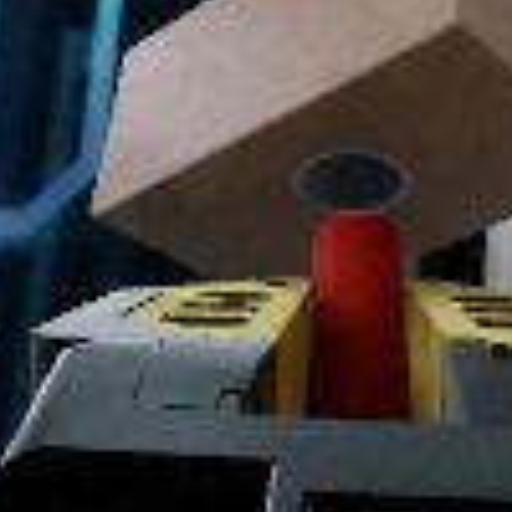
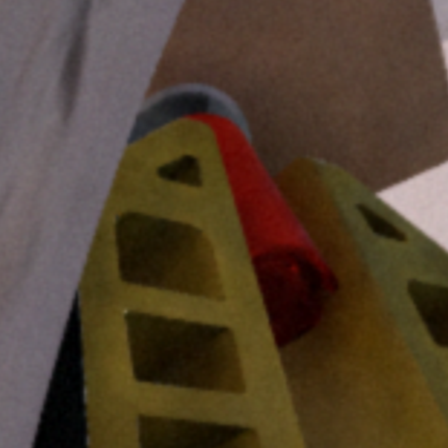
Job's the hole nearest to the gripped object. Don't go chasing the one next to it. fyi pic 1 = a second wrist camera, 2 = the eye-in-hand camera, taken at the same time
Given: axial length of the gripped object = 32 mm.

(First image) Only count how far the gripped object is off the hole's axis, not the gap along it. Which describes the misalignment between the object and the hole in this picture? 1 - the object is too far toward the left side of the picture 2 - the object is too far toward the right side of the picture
2
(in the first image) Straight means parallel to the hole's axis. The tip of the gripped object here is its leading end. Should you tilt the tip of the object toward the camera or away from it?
toward
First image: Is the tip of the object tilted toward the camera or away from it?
away
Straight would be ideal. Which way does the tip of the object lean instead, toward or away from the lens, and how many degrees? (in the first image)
Away from the lens, 5°
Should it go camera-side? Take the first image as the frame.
Yes.
